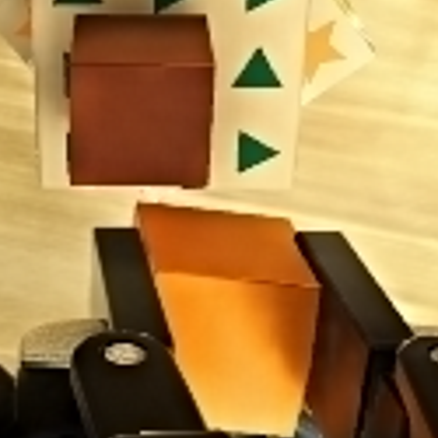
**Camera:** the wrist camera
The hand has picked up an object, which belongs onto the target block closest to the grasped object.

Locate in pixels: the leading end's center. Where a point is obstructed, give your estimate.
(198, 278)
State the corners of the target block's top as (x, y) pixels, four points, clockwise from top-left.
(67, 62), (216, 63), (209, 189), (68, 187)
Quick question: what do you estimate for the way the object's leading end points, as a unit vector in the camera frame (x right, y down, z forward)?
[-0.01, -0.38, 0.93]
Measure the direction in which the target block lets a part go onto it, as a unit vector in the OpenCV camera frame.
[0.09, -0.49, 0.87]
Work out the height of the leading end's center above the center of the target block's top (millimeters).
24.9
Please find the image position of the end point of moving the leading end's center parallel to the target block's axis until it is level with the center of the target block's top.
(191, 203)
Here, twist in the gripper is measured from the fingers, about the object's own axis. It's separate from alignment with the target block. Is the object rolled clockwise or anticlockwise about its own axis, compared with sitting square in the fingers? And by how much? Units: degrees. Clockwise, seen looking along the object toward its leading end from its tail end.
6° clockwise
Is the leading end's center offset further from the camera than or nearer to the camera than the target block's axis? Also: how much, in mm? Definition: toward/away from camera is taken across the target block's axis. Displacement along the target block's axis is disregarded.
16.3 mm further
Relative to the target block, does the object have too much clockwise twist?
Yes.
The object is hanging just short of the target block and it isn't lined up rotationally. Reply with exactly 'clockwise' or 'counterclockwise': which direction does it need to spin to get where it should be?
counterclockwise
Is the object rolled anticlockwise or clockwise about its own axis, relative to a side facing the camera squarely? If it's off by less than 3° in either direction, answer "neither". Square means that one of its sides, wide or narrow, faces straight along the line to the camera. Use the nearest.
Clockwise
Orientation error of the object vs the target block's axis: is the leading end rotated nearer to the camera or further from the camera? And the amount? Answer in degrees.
7° further
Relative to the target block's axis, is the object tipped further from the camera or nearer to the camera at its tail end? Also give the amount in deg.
7° nearer
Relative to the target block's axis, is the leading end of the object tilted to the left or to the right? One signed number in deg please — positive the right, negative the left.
-6
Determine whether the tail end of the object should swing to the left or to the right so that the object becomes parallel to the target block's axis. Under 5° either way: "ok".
Left
